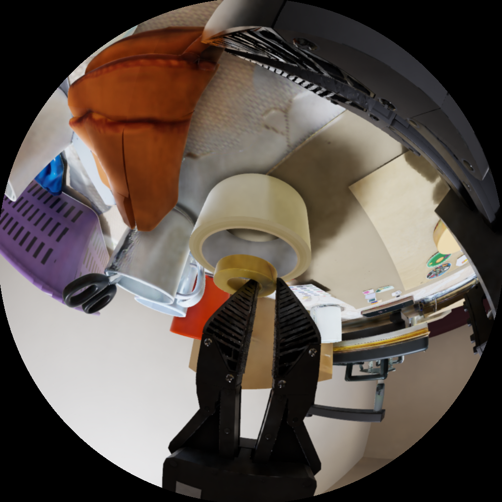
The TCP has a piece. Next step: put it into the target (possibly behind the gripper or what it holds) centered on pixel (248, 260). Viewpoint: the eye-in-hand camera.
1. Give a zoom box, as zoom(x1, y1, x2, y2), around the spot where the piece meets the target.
zoom(160, 150, 330, 320)
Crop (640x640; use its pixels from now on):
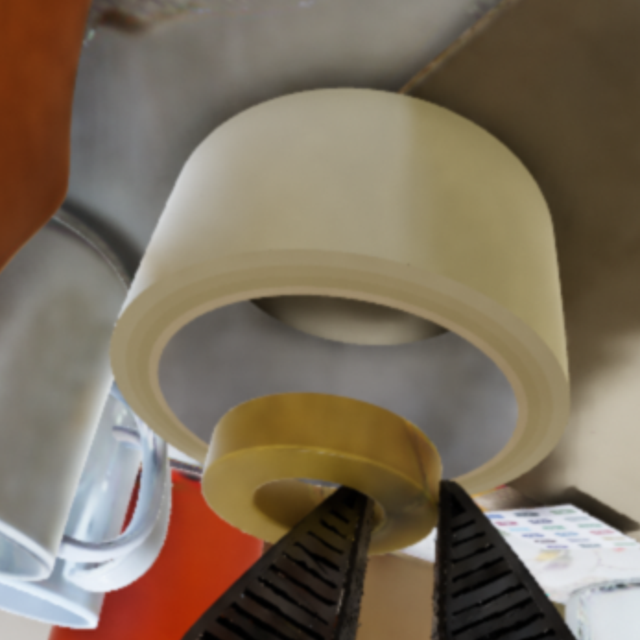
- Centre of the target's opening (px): (334,414)
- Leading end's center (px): (326,458)
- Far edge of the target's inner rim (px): (323,486)
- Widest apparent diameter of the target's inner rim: 363 px
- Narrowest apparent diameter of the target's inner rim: 189 px
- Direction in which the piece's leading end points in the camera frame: [0.13, -0.79, 0.59]
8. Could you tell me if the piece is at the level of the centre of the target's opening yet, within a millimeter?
No
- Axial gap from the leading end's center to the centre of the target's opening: 10 mm
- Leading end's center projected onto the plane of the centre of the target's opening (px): (332,417)
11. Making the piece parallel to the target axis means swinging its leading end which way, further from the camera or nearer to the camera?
Nearer
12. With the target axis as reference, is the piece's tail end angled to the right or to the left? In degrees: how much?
Left, 0.4°
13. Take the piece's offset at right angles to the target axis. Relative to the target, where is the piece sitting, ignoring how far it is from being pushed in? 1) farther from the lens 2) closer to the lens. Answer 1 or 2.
1
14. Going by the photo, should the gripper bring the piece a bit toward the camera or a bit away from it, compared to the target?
A bit toward the camera, 2 mm.
